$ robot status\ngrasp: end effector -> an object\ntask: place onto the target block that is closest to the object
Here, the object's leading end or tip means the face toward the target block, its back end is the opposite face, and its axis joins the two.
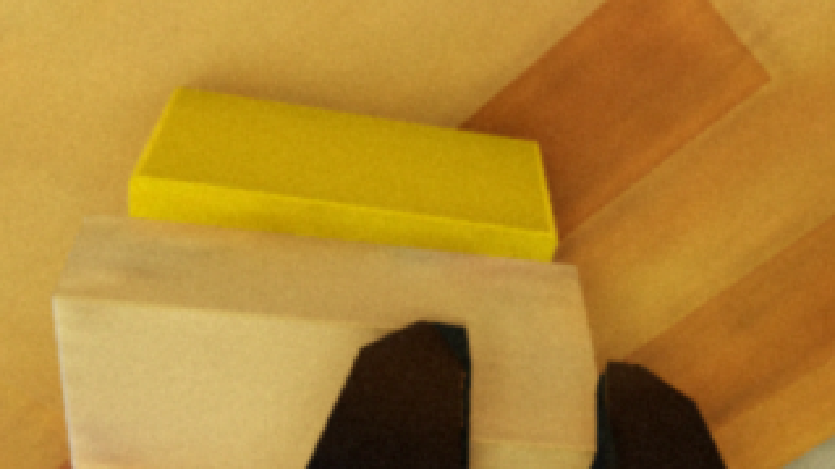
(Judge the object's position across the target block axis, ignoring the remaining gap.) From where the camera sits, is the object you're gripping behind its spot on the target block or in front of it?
In front
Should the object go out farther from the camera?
Yes
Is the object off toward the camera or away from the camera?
toward the camera
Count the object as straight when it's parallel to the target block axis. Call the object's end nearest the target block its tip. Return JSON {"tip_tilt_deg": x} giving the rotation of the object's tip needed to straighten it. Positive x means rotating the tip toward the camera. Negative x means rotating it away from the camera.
{"tip_tilt_deg": -5}
